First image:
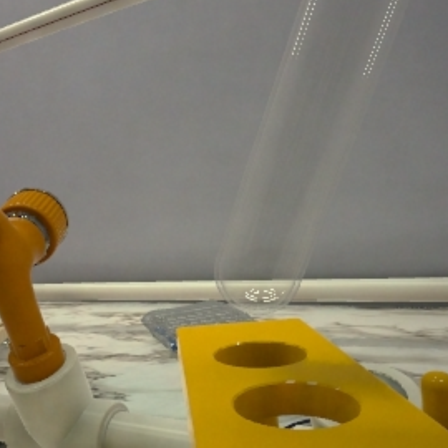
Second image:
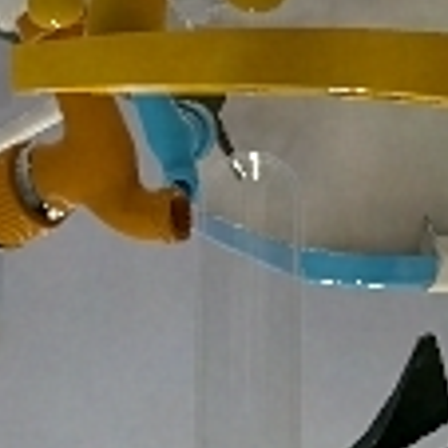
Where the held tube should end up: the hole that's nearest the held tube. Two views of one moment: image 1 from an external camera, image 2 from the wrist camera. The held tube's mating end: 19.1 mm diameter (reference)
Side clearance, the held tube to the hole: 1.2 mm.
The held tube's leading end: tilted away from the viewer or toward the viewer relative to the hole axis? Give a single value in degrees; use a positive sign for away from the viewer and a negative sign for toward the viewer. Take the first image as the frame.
12
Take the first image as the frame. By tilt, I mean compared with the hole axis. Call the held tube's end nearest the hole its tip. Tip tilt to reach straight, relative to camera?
12° toward the camera.
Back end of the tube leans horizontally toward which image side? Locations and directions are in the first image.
Right
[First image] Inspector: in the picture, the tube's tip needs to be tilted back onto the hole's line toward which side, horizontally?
Right
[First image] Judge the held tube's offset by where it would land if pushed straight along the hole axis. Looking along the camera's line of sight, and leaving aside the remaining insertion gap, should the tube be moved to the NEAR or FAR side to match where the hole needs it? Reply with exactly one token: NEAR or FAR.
FAR
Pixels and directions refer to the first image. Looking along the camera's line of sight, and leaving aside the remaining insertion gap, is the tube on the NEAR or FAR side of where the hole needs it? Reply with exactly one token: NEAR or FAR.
NEAR
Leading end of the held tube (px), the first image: (243, 309)
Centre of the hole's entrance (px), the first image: (259, 353)
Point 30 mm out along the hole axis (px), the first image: (247, 231)
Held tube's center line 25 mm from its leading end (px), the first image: (278, 210)
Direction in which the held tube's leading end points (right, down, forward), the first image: [-0.26, 0.93, 0.26]
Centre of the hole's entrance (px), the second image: (219, 89)
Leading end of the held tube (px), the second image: (250, 154)
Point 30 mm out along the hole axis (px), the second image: (213, 246)
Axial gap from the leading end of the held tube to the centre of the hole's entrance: 12.3 mm
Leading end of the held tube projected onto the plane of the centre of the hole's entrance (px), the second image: (254, 90)
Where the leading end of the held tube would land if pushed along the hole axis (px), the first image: (248, 360)
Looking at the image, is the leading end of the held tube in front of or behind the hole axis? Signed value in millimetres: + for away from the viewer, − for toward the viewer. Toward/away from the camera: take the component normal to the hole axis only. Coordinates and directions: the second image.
0.4
